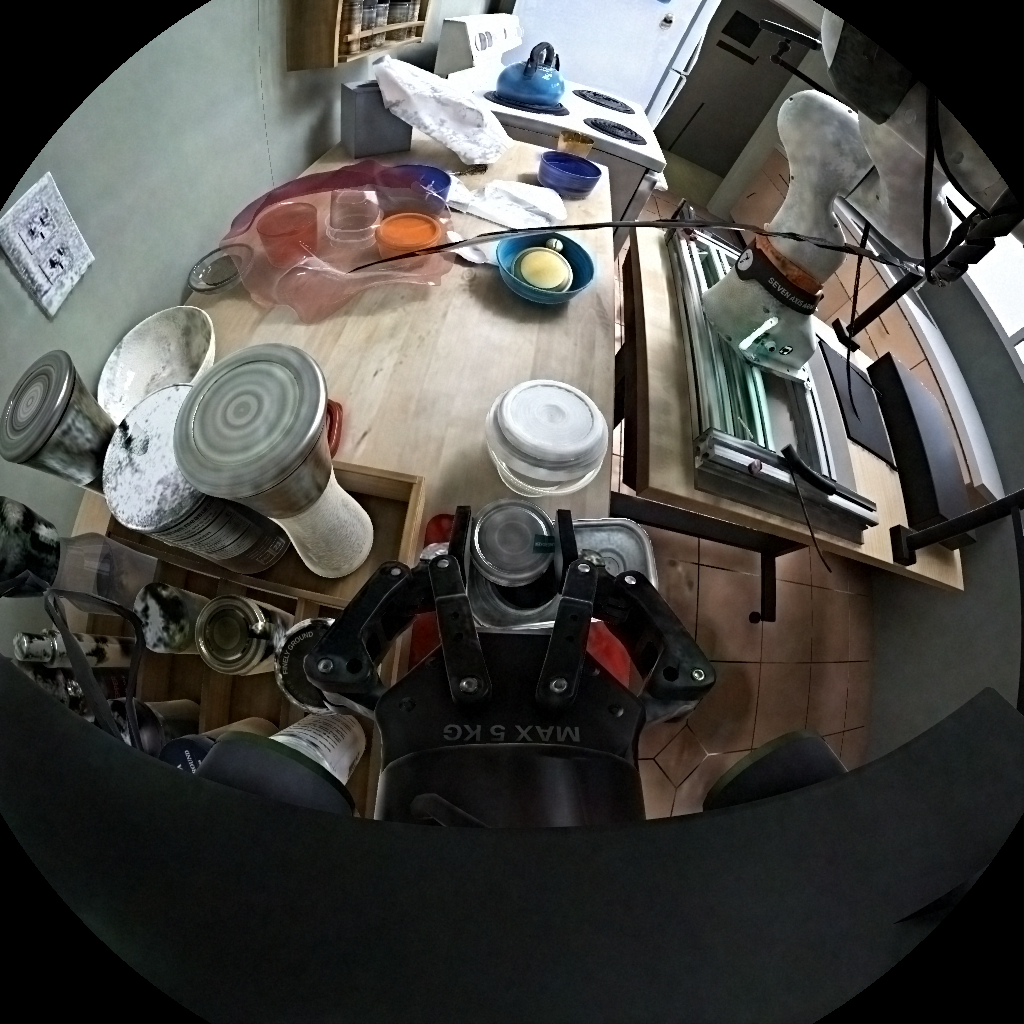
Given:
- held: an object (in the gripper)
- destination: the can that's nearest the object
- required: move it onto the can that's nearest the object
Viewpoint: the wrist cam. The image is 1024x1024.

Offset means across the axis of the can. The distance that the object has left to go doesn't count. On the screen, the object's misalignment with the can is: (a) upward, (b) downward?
(a) upward

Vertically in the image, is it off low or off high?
High

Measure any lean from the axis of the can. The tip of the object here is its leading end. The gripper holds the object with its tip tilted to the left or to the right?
The tip is tilted to the right.

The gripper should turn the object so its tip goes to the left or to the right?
So the tip goes to the left.

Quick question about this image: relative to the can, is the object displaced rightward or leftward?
It's displaced leftward.

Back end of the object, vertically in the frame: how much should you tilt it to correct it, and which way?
7.5°, down
